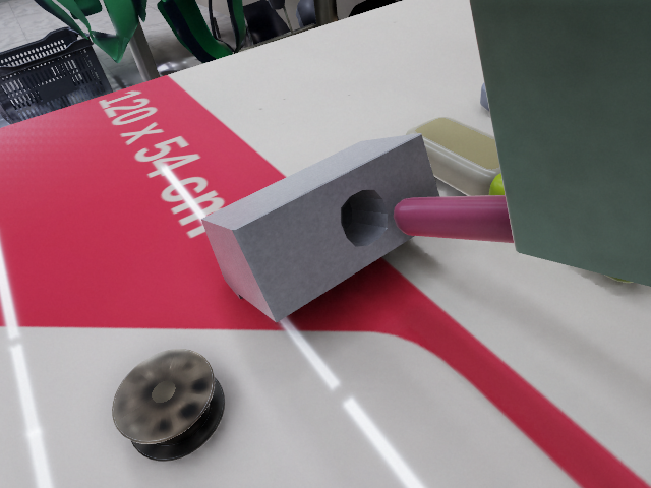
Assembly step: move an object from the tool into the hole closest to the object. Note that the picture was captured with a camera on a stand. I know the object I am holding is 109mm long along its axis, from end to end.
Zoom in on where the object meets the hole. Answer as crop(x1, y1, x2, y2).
crop(260, 150, 480, 370)
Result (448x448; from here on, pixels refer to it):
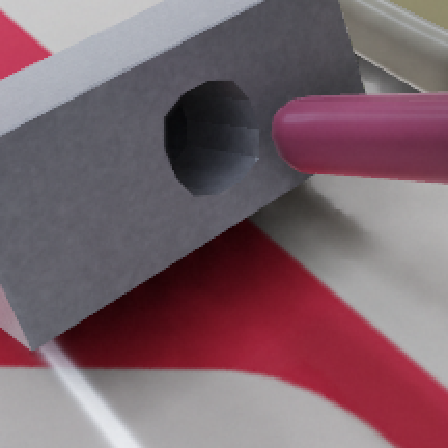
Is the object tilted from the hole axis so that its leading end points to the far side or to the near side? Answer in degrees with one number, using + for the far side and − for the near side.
-4
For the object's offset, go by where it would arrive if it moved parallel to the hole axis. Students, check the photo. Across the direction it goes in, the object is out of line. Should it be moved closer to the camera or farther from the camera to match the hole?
Closer
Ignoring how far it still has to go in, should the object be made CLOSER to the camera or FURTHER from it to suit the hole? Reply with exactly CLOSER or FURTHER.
CLOSER
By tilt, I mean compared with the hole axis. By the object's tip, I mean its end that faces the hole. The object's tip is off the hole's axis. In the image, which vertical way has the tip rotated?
Down
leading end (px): x=283, y=133
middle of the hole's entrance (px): x=213, y=138
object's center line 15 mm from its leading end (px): x=364, y=135
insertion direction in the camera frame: [-0.48, -0.13, 0.87]
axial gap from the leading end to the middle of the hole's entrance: 3 mm
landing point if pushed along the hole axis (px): x=271, y=131
